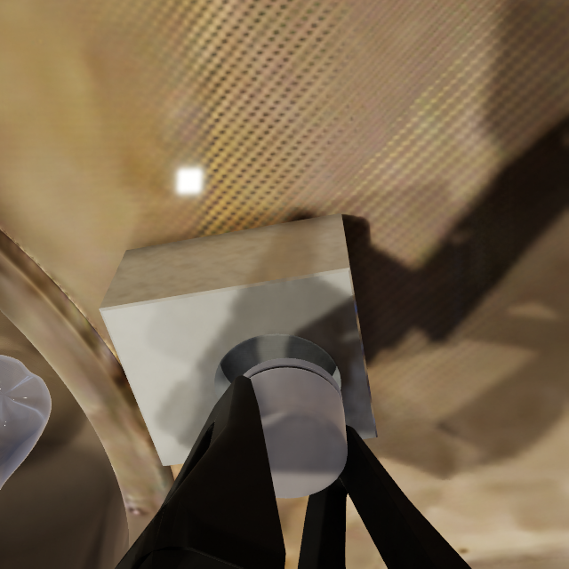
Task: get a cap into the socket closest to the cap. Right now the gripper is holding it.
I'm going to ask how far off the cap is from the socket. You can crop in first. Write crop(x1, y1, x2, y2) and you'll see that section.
crop(140, 220, 400, 480)
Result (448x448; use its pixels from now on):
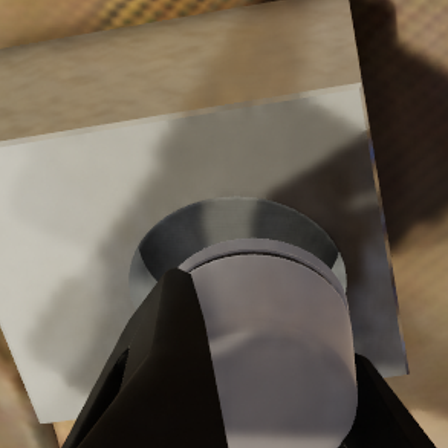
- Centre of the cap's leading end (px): (254, 313)
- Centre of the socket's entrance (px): (237, 285)
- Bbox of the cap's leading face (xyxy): [160, 237, 348, 382]
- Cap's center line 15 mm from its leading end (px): (252, 378)
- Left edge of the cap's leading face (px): (159, 310)
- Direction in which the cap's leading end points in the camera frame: [0.02, -0.51, 0.86]
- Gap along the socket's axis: 2.4 mm
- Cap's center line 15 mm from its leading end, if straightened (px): (253, 379)
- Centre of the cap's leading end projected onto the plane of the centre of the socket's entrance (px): (254, 303)
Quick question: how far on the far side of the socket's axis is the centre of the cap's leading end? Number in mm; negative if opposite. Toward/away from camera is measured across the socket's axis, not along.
3.7
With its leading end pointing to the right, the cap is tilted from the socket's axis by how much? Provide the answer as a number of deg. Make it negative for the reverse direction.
0.5
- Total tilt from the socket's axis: 0.7°
